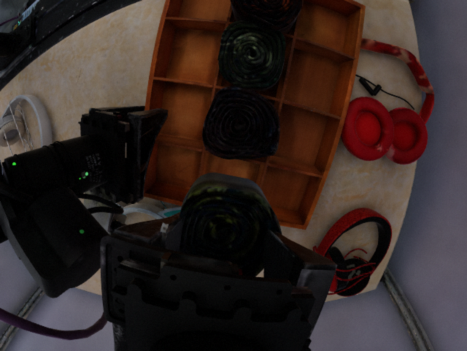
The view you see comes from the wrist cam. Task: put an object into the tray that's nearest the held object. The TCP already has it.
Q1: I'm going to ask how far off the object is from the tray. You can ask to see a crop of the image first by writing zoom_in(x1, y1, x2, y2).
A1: zoom_in(140, 130, 320, 310)
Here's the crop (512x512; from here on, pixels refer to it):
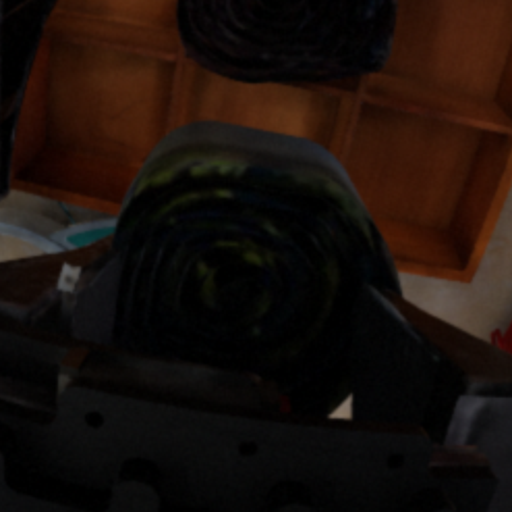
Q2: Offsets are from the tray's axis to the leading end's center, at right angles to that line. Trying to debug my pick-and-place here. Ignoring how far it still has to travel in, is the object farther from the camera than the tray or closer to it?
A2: Closer
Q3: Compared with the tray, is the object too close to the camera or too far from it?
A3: Too close
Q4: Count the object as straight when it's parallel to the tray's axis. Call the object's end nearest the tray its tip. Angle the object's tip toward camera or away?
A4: toward
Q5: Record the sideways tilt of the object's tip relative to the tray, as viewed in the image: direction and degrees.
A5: Left, 3°
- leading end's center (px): [242, 233]
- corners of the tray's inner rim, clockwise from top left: [183, 63], [355, 98], [315, 246], [161, 215]
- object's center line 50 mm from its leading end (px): [241, 296]
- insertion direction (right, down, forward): [0.06, -0.37, 0.93]
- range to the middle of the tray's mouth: 28.5 cm
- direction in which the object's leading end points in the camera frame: [-0.03, -0.20, 0.98]
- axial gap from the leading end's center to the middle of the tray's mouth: 74.5 mm
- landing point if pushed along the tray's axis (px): [257, 151]
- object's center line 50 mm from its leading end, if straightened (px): [227, 321]
